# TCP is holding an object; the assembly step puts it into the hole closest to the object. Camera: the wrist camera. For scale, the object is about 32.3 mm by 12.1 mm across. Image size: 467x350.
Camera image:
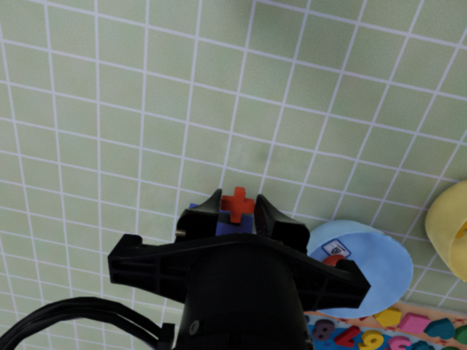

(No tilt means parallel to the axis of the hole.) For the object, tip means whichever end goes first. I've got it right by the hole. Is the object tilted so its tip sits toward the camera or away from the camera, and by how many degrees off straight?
Tip toward the camera, 19°
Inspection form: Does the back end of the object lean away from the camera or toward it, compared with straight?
The back end leans 19° away from the camera.
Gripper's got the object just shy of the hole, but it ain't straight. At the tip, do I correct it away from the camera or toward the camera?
Away
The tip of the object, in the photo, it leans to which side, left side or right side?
right
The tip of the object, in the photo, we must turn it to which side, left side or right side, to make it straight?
left
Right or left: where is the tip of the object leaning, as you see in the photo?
right
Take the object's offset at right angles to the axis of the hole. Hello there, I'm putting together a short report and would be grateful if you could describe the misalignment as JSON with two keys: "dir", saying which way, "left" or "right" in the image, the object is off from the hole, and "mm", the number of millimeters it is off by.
{"dir": "right", "mm": 10}
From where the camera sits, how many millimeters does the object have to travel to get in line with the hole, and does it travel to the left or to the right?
10 mm, to the left
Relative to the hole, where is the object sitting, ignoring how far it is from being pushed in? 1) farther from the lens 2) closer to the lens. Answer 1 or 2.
2
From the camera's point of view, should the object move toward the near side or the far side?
Toward the far side.
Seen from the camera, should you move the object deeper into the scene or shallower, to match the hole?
Deeper
